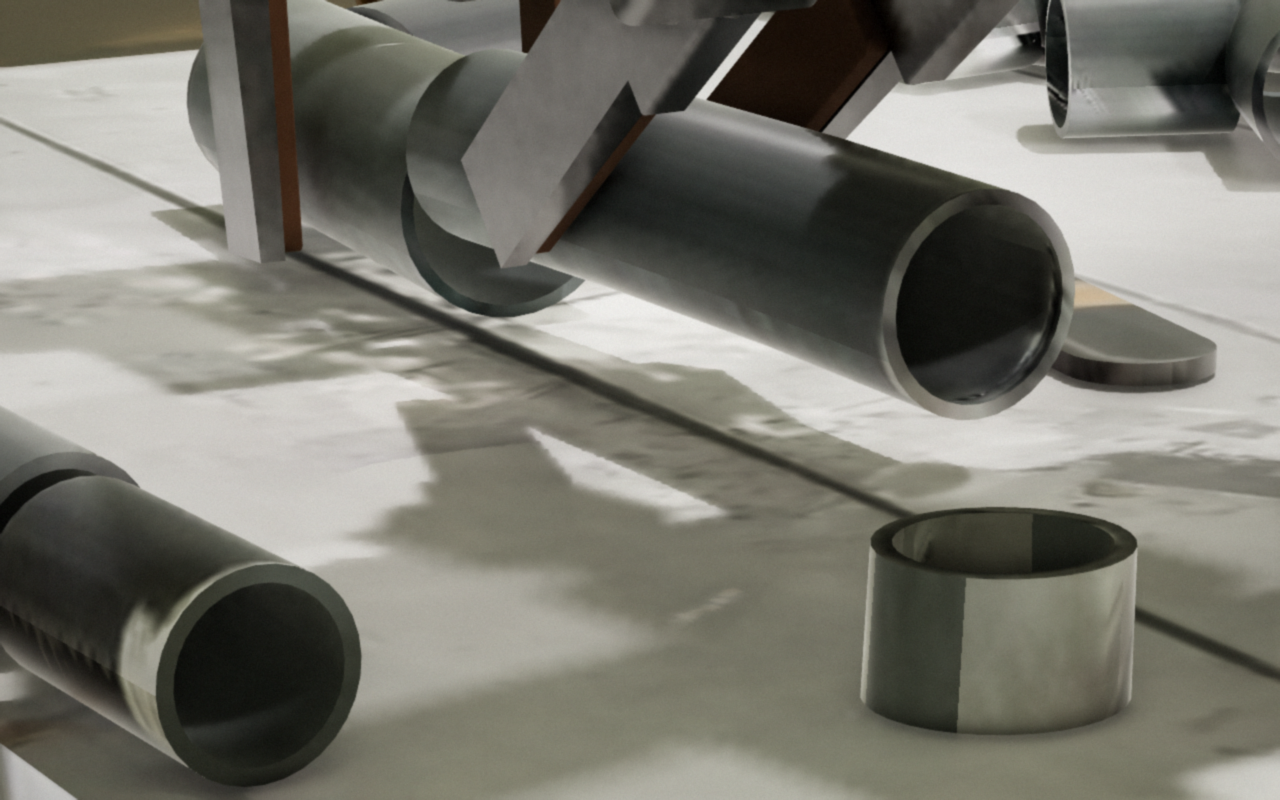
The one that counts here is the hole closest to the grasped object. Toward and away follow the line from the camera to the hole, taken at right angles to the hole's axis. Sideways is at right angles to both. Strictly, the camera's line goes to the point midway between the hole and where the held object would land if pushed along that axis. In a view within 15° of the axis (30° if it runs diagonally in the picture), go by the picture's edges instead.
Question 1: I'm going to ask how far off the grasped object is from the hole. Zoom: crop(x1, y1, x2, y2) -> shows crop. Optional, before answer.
crop(260, 0, 920, 660)
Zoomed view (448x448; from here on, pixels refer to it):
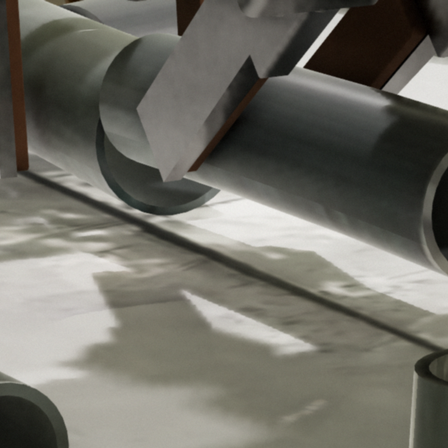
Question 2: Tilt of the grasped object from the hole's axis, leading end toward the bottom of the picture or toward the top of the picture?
down
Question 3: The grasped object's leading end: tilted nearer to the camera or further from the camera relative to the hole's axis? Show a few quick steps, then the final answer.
Leading end at (157, 98)
50 mm back along its center line: (285, 140)
If it were straight, that would be at (253, 146)
The difference has a component of 27.4 px further from the camera
At about 4.8 px/mm, that's 27.4 / 4.8 = 5.7 mm
Its rear end leans asin(5.7 / 50) = 7° that way, so its leading end points nearer to the camera
Answer: nearer
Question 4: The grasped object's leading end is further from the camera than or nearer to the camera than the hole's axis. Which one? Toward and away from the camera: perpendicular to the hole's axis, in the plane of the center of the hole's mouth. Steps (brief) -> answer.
Leading end at (157, 98), hole at (170, 136)
Gap along the axis ≈ 2.8 mm
Pushed straight in, it lands at (152, 96)
Its miss has a component of 33.9 px nearer to the camera
Scale that way ≈ 4.48 px/mm
Offset = 33.9 / 4.48 = 7.6 mm
Answer: nearer
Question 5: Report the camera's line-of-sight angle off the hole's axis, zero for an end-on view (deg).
24
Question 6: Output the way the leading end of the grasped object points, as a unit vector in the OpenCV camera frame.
[-0.51, -0.21, 0.83]
